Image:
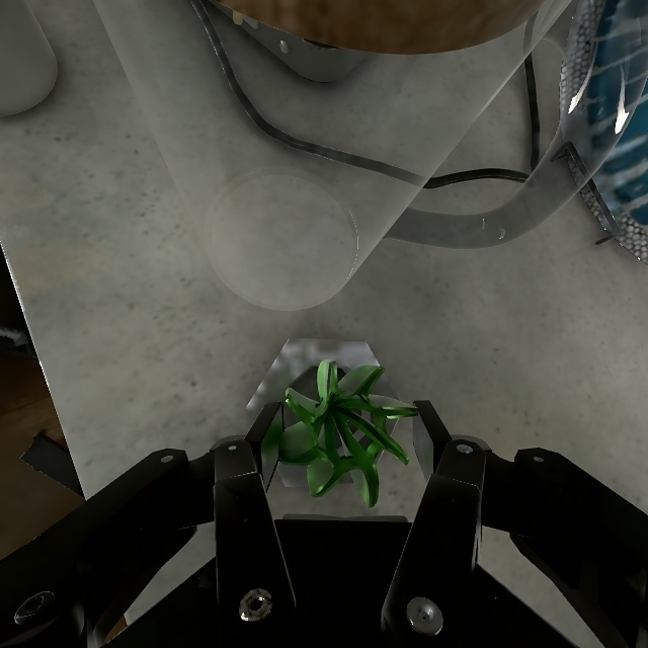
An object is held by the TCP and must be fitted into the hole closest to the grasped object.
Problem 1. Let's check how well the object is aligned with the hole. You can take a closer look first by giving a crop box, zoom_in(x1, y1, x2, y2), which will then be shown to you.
zoom_in(250, 300, 430, 480)
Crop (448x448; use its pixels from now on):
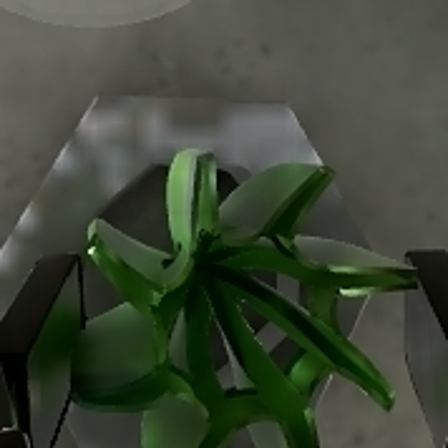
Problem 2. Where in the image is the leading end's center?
(197, 267)
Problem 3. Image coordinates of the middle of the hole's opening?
(194, 271)
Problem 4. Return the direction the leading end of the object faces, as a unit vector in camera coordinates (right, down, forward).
[-0.16, 0.04, 0.99]
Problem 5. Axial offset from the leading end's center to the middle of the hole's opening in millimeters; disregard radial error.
Hard to tell when looking along the axis: probably 0 to 17 mm. A side view would settle it.
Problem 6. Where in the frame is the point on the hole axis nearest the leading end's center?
(196, 272)
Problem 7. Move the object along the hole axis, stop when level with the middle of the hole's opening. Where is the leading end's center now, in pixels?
(195, 266)
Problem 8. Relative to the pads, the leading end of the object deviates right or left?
left
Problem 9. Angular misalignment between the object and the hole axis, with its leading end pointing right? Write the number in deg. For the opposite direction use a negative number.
0.9
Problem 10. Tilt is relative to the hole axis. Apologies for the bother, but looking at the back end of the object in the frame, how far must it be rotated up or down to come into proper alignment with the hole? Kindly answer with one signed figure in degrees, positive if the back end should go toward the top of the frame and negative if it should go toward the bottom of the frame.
+9.0°
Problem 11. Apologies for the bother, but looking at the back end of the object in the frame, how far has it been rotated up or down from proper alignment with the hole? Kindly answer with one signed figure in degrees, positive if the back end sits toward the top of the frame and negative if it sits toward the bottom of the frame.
-9.0°
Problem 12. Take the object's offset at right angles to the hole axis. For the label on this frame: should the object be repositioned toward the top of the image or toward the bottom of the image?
Bottom
